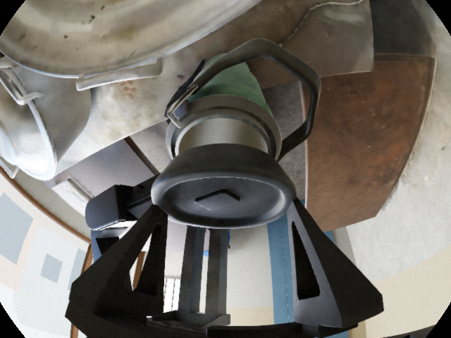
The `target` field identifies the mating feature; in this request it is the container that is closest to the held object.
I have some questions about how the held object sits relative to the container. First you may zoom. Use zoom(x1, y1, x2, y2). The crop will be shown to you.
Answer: zoom(100, 60, 310, 270)
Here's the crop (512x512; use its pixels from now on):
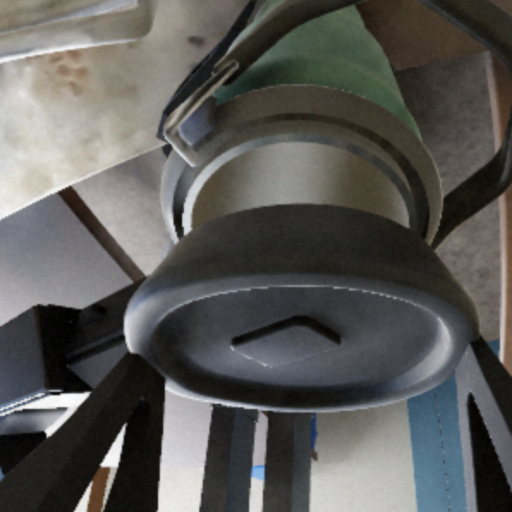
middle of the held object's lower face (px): [296, 298]
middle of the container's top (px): [299, 238]
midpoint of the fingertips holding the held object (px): [302, 349]
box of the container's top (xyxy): [182, 135, 415, 310]
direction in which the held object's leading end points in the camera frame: [0.01, -0.82, 0.57]
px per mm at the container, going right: 3.4
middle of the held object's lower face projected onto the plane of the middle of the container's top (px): [299, 247]
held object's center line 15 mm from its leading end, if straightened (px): [294, 346]

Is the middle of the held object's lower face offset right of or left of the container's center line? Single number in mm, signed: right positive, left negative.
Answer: 0.0

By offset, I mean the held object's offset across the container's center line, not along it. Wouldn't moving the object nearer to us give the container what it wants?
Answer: Yes

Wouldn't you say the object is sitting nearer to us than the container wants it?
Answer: No

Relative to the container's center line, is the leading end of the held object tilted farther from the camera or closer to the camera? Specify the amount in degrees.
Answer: closer, 9 deg

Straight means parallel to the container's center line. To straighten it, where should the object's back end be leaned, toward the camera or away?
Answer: It should be leaned toward the camera.
